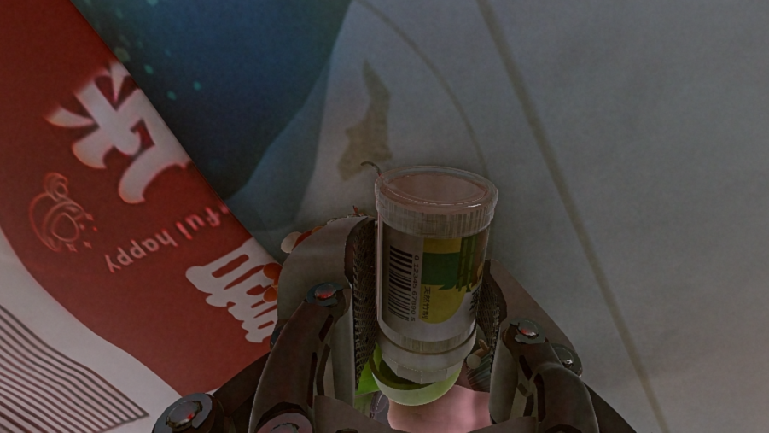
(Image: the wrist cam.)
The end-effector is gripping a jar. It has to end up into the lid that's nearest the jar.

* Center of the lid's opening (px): (414, 344)
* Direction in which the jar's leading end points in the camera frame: [-0.06, 0.93, 0.35]
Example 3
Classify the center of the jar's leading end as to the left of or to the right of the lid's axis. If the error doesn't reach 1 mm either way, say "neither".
Right
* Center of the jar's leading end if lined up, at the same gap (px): (411, 333)
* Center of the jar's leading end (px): (423, 343)
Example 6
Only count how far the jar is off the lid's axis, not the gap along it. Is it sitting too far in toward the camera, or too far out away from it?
Too far in toward the camera
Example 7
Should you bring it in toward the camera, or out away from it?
Out away from it
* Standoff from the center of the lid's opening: 7 mm
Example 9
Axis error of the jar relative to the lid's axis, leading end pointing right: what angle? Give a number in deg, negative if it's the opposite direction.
-13
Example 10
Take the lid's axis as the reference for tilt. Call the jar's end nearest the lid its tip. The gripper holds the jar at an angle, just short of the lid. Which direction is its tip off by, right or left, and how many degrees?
Left, 13 degrees
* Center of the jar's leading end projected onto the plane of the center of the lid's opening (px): (425, 354)
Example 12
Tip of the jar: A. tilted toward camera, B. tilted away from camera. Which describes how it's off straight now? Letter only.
B
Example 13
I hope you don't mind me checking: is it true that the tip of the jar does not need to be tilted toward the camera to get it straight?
No
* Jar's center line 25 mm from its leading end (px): (427, 296)
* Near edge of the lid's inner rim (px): (423, 382)
